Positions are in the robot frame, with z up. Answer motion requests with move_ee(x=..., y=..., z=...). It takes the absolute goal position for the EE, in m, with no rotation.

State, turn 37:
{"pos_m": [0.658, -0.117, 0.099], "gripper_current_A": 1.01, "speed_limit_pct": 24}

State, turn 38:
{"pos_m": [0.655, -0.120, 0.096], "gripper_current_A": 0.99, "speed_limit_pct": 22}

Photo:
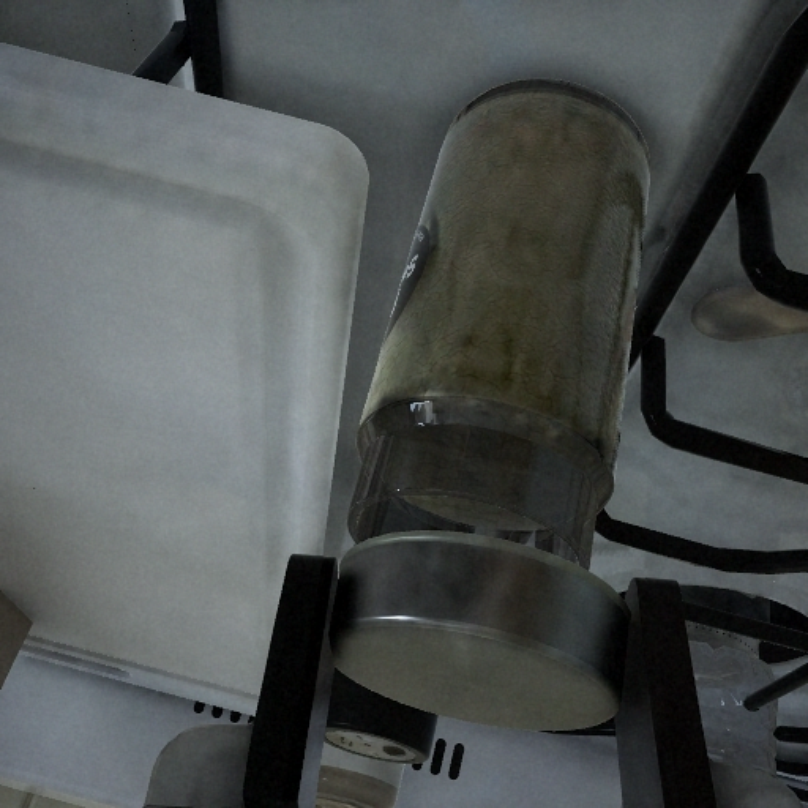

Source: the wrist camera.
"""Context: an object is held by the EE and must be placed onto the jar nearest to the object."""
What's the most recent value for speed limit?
22%

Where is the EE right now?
[0.655, -0.120, 0.096]

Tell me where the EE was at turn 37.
[0.658, -0.117, 0.099]

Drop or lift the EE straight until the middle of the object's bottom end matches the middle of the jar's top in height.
move_ee(x=0.655, y=-0.120, z=0.090)
